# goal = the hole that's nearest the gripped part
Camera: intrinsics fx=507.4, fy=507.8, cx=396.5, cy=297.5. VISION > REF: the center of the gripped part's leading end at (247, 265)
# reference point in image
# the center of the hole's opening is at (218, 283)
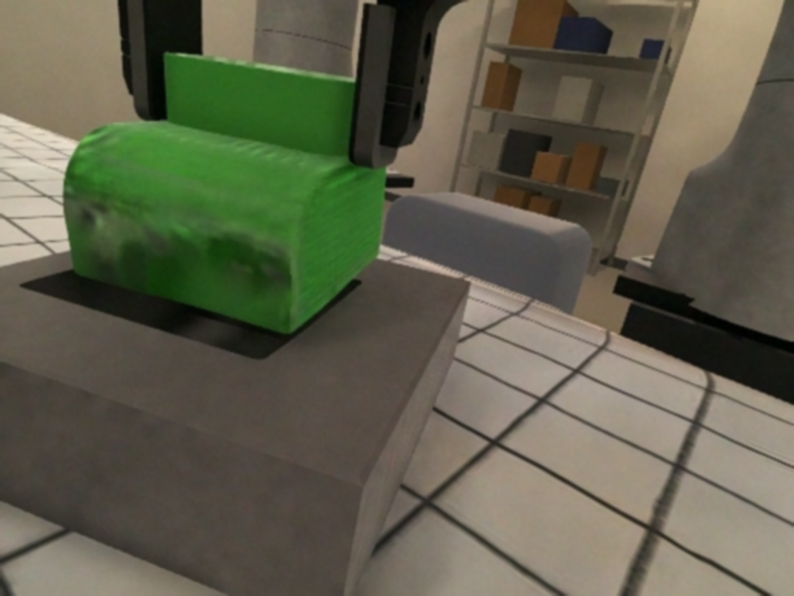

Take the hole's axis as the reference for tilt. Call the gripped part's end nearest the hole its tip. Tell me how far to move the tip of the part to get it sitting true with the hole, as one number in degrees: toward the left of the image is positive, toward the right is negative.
3°
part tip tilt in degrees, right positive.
3
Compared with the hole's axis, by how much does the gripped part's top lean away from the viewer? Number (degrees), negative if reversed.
-4
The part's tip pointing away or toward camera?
away
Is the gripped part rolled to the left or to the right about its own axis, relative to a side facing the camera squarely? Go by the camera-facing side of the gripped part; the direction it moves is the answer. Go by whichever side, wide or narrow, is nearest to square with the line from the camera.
Left
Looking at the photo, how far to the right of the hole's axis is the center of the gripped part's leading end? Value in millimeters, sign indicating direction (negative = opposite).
7.8
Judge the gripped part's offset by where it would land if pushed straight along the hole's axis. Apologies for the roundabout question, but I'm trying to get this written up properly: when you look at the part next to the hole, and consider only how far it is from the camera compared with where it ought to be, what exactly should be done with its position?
Move it closer to the camera
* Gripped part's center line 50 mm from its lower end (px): (248, 88)
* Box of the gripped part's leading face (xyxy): [71, 219, 381, 338]
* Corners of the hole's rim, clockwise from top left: (13, 285), (191, 236), (365, 281), (264, 362)
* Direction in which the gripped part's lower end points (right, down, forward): [-0.13, 0.90, 0.42]
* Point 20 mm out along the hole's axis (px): (222, 216)
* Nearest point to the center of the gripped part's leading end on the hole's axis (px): (219, 268)
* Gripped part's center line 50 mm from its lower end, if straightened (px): (260, 89)
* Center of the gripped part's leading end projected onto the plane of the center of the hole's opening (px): (246, 279)
